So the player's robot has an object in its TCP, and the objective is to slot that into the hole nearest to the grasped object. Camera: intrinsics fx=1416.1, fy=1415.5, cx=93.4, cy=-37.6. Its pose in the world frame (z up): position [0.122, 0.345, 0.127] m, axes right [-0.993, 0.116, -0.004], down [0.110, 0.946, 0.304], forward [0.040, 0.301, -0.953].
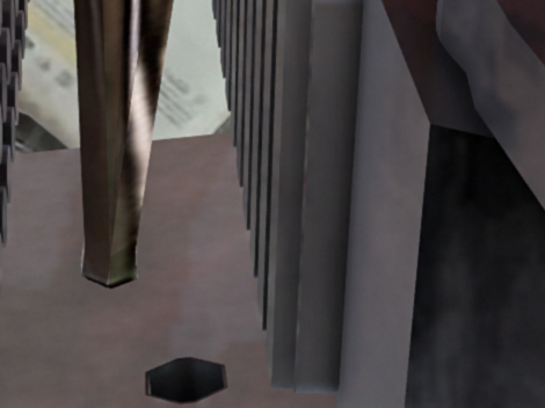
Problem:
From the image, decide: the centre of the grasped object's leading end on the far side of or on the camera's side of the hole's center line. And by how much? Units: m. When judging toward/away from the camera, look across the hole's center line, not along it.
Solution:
far side, 0.0007 m
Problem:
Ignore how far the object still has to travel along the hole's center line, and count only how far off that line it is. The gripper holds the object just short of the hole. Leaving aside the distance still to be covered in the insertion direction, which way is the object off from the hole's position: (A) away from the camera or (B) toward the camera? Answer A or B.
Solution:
A
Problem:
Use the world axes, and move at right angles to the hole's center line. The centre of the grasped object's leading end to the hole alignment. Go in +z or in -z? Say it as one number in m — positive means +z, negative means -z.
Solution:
+0.0005
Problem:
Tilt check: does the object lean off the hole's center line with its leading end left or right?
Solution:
left
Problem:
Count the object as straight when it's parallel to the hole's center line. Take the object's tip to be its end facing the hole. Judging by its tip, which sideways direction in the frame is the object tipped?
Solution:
Left
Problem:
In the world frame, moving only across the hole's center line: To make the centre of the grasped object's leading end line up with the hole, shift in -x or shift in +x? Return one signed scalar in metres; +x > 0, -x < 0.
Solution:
-0.0057
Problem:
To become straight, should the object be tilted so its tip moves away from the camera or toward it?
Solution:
It should be tilted so its tip moves toward the camera.
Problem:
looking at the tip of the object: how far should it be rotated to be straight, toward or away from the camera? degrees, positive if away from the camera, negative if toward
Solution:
-10°
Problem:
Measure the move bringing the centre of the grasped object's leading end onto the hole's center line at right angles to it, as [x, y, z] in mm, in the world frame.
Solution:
[-5.7, 0.0, 0.5]
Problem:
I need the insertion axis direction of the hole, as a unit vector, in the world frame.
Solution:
[0.00, 1.00, 0.00]
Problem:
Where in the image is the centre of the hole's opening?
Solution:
[185, 380]
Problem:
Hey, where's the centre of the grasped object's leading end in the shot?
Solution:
[109, 270]
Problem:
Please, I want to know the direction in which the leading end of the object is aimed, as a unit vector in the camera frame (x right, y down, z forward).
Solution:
[-0.01, 0.89, 0.45]
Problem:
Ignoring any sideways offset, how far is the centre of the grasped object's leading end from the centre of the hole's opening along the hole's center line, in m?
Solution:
0.0118 m
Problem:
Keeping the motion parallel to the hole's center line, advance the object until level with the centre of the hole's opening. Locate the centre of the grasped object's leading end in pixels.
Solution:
[123, 382]
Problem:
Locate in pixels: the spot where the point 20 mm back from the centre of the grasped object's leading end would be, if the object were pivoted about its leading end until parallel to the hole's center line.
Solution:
[83, 65]
